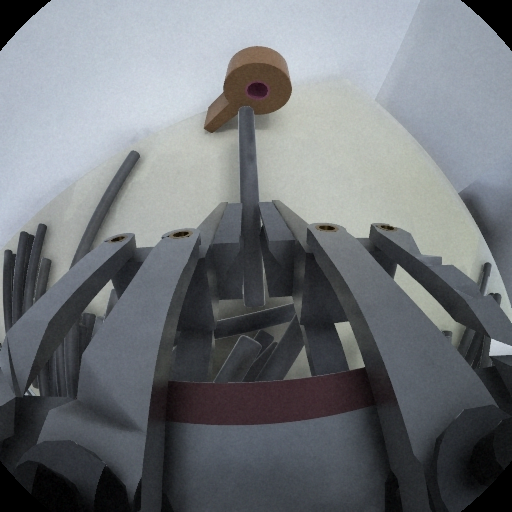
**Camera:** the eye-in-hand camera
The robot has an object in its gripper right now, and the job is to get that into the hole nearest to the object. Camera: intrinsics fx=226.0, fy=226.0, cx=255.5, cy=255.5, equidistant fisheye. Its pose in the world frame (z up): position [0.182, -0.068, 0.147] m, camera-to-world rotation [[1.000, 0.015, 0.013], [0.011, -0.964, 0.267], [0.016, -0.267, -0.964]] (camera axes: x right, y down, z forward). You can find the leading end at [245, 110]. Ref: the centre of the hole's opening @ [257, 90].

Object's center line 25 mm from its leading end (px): [246, 135]
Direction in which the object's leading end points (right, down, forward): [-0.05, -0.99, 0.15]
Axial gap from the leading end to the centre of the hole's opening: 19.8 mm
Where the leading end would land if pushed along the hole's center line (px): [246, 95]

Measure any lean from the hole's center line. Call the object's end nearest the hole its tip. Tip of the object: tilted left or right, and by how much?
Left by 4°

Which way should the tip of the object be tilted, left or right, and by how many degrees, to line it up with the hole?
Right, 4 degrees

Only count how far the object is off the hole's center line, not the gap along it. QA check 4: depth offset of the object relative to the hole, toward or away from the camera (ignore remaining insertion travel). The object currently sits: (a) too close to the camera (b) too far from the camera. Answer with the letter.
b

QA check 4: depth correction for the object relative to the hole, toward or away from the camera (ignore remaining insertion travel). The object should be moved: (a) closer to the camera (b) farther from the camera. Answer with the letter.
a

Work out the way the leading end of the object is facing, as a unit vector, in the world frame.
[-0.06, 0.99, 0.11]

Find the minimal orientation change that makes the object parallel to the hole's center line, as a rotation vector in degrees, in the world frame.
[-7, 0, -4]

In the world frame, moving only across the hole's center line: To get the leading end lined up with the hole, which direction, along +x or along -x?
+x

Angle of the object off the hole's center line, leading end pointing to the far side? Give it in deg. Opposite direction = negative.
-7
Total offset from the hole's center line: 9.4 mm
